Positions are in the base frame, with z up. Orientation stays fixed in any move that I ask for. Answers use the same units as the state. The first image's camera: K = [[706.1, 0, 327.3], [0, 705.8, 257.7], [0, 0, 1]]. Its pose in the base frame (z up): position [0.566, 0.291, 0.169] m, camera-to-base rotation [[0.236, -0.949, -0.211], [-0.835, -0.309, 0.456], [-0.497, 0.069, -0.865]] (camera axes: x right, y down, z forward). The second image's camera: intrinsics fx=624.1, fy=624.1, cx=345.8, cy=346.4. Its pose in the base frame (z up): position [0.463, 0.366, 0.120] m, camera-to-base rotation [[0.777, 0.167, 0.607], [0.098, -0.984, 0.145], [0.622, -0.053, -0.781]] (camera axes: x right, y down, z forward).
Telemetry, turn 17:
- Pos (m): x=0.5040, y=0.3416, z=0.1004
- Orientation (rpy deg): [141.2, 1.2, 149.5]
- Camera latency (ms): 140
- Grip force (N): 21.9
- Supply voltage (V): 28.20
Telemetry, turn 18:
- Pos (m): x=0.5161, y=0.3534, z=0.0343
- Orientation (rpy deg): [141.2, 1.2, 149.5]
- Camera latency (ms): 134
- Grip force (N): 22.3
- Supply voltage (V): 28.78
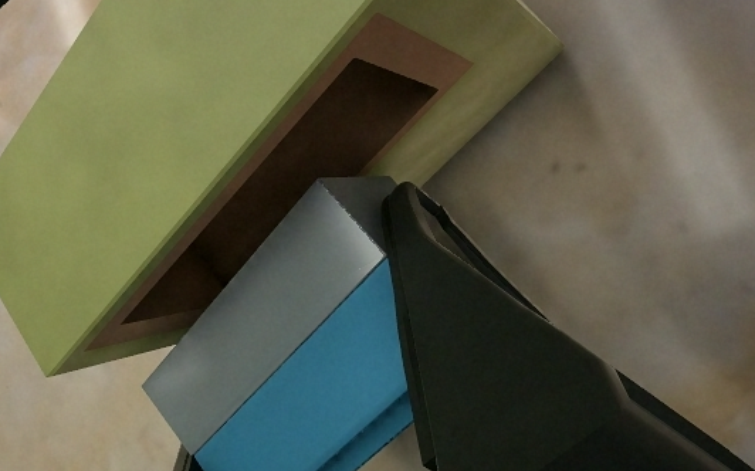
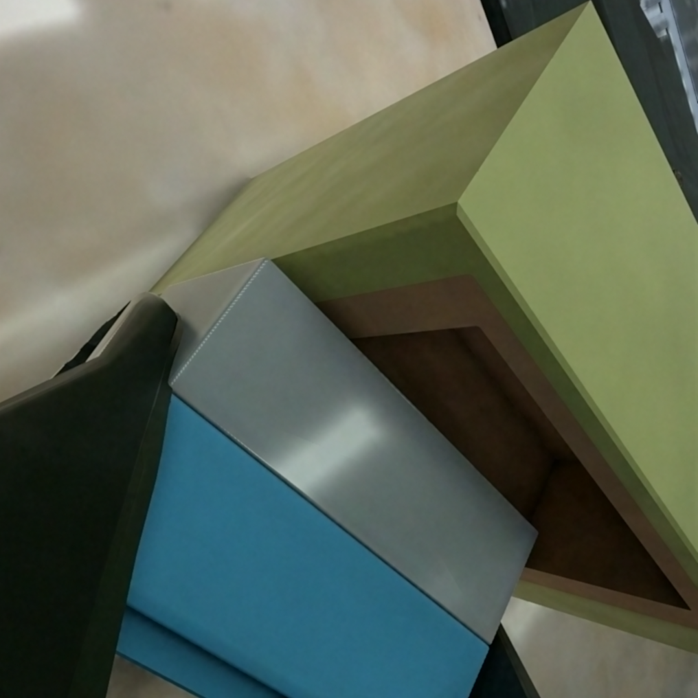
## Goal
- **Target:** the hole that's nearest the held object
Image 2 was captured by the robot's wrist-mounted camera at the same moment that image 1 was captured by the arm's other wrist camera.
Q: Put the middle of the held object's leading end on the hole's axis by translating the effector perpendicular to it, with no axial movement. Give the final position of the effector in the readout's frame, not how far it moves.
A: x=0.5336, y=0.3423, z=0.0481
